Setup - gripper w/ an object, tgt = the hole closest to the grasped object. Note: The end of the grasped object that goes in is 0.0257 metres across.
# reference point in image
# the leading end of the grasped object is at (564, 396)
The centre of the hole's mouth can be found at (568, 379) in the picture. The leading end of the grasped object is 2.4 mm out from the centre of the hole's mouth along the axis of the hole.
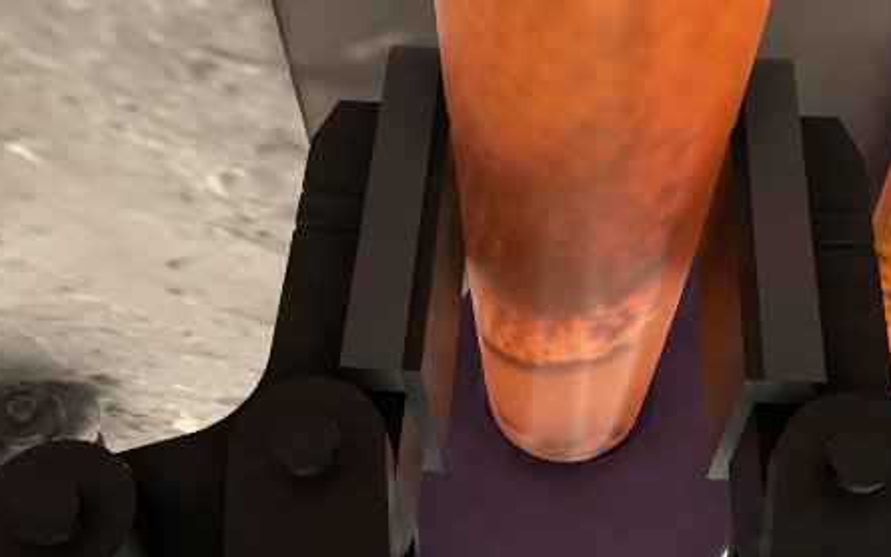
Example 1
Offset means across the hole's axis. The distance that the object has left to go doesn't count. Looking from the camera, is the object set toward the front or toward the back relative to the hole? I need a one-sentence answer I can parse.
It is set toward the front.
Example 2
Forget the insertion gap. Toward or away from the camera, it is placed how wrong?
Too much toward the camera
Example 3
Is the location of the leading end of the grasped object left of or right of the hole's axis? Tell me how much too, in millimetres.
left, 0.2 mm
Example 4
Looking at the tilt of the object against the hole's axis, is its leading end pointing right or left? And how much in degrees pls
right, 1.0 deg
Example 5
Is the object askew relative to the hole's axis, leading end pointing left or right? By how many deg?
right, 1.0 deg
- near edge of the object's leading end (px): (555, 465)
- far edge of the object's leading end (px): (573, 331)
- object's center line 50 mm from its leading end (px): (583, 187)
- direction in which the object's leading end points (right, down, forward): [-0.04, 0.45, 0.89]
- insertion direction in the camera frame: [-0.06, 0.46, 0.89]
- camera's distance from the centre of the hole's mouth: 15.9 cm
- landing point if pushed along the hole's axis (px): (563, 403)
